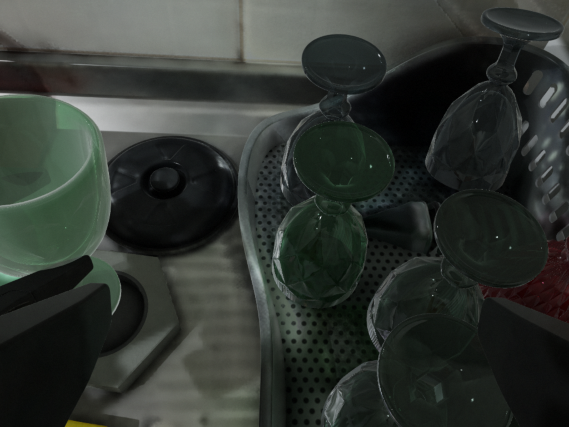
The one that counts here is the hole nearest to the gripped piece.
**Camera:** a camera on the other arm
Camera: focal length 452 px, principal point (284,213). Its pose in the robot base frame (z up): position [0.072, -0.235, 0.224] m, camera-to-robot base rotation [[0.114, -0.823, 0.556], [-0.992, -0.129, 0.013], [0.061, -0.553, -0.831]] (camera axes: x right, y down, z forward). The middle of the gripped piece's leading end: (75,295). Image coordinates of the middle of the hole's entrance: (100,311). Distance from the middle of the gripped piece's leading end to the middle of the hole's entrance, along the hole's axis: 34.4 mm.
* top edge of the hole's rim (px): (109,273)
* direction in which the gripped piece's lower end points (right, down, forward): [-0.15, 0.61, 0.78]
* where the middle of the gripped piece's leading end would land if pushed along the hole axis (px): (88,312)

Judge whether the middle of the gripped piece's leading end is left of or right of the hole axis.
left

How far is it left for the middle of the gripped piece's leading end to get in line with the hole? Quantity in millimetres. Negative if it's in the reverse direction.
-9.1

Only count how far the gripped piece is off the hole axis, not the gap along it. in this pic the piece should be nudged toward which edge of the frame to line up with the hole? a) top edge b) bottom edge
a

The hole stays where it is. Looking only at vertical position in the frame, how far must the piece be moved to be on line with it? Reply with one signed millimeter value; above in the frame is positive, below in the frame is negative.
+1.3 mm

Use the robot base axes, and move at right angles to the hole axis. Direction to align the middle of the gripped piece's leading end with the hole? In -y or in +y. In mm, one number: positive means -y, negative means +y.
8.9

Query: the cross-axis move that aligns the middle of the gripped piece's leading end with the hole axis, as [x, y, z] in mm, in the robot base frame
[2.4, -8.9, 0.0]

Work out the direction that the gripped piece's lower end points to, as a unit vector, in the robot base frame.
[-0.09, 0.08, -0.99]

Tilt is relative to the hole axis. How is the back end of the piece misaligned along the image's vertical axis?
Tilted up

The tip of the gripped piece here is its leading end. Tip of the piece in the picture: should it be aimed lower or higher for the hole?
higher
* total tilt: 7°
